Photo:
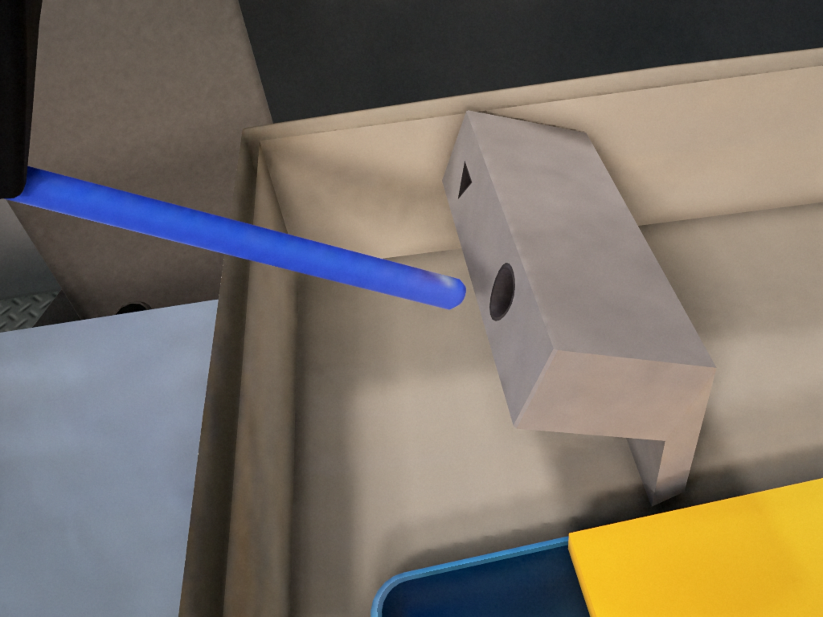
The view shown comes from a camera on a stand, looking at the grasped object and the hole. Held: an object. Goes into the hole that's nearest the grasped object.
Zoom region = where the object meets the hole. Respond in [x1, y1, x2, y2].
[300, 120, 570, 390]
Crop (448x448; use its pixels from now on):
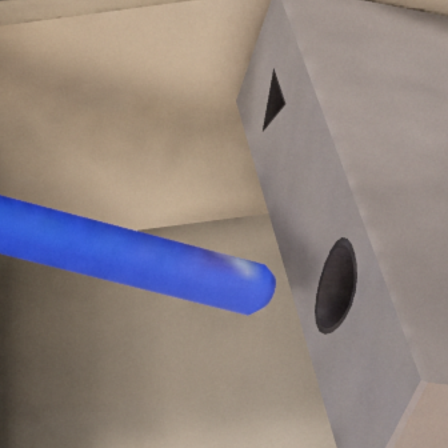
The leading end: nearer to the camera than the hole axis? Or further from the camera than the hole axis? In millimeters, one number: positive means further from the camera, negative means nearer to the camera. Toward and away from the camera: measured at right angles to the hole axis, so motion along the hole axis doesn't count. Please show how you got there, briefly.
Leading end at [270, 294], hole at [335, 289]
Gap along the axis ≈ 10.3 mm
Pushed straight in, it lands at [344, 303]
Its miss has a component of 11.1 px nearer to the camera
Scale that way ≈ 2.91 px/mm
Offset = 11.1 / 2.91 = 3.8 mm
Answer: -3.8
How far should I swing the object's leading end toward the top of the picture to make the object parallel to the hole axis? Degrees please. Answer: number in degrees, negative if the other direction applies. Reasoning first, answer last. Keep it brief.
Leading end at [270, 294]
20 mm back along its center line: [123, 256]
If it were straight, that would be at [119, 275]
The difference has a component of 18.8 px toward the top of the picture
At about 8.08 px/mm, that's 18.8 / 8.08 = 2.3 mm
Its back end leans asin(2.3 / 20) = 7° that way, so its leading end points toward the bottom of the picture
Answer: 7
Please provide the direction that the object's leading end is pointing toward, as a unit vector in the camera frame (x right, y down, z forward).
[0.93, 0.23, 0.30]
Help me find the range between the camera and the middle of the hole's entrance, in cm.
19.0 cm
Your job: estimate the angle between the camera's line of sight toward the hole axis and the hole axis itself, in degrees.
68°
